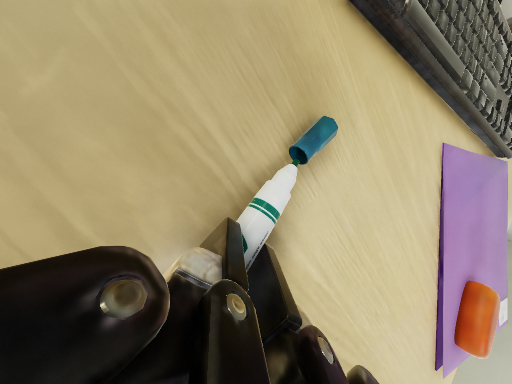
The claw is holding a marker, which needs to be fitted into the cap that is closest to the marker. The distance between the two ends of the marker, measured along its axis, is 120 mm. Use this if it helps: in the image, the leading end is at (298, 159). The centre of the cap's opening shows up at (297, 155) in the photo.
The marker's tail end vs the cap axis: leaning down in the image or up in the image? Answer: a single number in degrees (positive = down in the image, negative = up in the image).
+10

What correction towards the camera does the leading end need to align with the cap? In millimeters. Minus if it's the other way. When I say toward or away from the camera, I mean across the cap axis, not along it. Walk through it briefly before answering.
Leading end at (298, 159), cap at (297, 155)
Gap along the axis ≈ 3.6 mm
Pushed straight in, it lands at (301, 156)
Its miss has a component of 2.3 px closer to the camera
Scale that way ≈ 1.03 px/mm
Offset = 2.3 / 1.03 = 2.2 mm
Answer: -2.2

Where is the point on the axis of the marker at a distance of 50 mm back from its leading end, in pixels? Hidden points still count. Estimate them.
(252, 228)

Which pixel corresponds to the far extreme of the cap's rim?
(293, 160)

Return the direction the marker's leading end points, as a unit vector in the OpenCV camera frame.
[0.55, -0.77, 0.33]

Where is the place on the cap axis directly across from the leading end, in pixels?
(294, 159)
